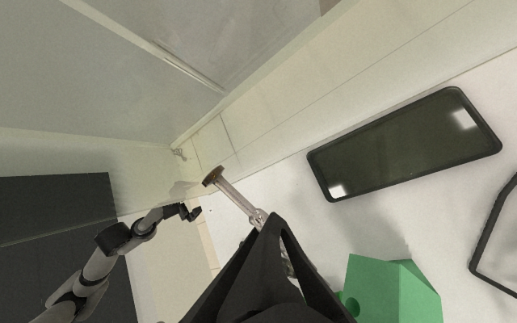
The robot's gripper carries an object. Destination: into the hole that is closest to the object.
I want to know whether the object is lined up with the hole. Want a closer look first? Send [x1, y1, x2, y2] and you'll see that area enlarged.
[290, 223, 390, 323]
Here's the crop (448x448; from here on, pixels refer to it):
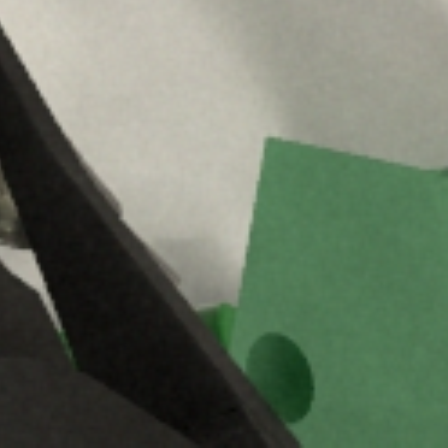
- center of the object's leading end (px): (175, 280)
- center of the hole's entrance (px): (278, 376)
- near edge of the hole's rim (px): (312, 401)
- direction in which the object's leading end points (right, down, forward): [0.71, 0.70, 0.08]
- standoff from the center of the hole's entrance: 29.0 mm
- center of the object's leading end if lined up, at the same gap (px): (167, 298)
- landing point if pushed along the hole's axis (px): (286, 359)
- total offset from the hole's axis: 3.2 mm
